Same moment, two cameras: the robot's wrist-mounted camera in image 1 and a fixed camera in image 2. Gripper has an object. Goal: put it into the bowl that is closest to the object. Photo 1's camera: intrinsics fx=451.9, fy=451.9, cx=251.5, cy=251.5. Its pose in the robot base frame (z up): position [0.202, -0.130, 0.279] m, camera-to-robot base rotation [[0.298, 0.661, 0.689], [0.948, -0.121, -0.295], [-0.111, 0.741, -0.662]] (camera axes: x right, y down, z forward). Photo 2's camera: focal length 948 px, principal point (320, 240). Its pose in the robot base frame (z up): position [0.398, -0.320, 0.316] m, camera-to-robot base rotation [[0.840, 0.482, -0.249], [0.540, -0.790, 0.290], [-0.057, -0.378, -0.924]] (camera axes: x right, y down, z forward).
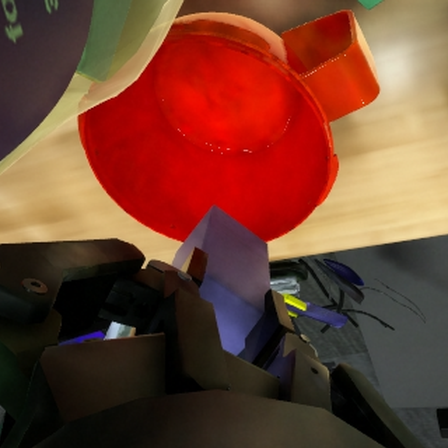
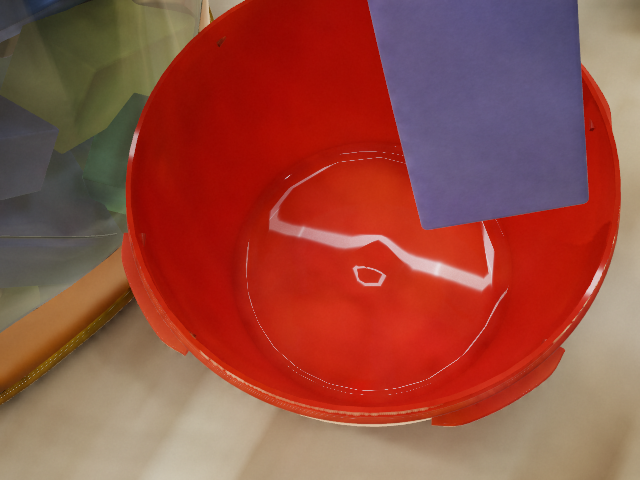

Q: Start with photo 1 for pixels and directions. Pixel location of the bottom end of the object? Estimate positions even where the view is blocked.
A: (221, 247)
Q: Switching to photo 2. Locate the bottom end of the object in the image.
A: (494, 165)
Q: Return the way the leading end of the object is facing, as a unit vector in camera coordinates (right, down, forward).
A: [0.24, 0.67, 0.70]
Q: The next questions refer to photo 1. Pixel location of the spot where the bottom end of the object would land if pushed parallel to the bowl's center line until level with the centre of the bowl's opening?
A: (230, 208)
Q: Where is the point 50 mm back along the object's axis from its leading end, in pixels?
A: (212, 293)
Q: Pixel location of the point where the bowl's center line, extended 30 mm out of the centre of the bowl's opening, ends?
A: (195, 201)
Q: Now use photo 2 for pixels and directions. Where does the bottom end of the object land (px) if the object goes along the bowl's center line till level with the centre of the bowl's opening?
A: (481, 219)
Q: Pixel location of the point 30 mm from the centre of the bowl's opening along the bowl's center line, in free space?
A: (368, 113)
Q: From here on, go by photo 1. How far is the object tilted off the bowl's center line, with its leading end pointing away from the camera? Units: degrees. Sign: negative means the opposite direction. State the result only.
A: 24
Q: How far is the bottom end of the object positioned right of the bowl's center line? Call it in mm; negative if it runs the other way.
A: 20
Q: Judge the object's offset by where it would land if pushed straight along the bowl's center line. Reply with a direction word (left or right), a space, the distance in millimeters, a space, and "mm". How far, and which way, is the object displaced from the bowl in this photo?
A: right 20 mm
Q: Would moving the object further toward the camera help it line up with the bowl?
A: Yes
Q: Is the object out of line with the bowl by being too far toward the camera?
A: No
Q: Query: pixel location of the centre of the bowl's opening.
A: (205, 165)
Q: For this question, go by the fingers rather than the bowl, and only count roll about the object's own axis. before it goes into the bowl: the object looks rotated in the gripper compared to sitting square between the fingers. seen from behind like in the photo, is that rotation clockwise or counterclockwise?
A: clockwise
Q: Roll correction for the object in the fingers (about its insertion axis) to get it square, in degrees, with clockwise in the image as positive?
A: -7°
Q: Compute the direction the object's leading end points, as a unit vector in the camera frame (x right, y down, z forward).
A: [0.02, -0.42, 0.91]
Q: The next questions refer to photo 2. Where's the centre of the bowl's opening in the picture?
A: (369, 168)
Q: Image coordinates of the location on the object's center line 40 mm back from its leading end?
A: (472, 26)
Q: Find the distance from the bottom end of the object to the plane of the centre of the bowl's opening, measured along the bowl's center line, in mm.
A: 32 mm
